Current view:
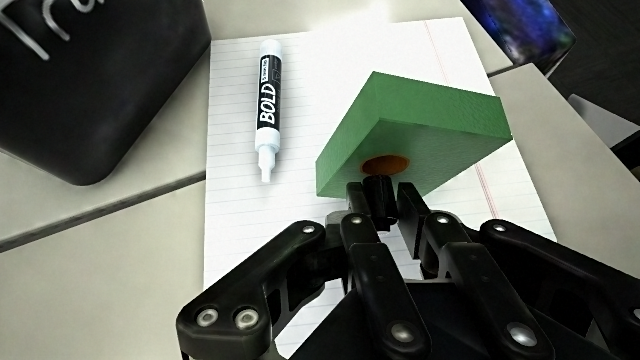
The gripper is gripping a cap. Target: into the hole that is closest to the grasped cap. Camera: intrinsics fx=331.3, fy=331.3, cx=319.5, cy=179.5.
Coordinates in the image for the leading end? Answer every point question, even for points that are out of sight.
[376, 179]
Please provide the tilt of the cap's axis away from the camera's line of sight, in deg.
67°
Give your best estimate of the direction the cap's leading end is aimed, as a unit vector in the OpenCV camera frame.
[-0.01, -0.92, 0.40]
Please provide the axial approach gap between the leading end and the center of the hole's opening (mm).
2.1 mm
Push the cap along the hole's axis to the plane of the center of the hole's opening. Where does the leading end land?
[376, 176]
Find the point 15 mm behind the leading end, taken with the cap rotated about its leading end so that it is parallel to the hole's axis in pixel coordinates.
[379, 207]
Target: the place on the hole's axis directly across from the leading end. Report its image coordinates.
[384, 169]
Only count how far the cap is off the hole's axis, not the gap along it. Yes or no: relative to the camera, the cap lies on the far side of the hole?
Yes
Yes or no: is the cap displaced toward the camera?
No
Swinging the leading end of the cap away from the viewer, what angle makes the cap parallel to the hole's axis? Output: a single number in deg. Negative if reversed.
+1
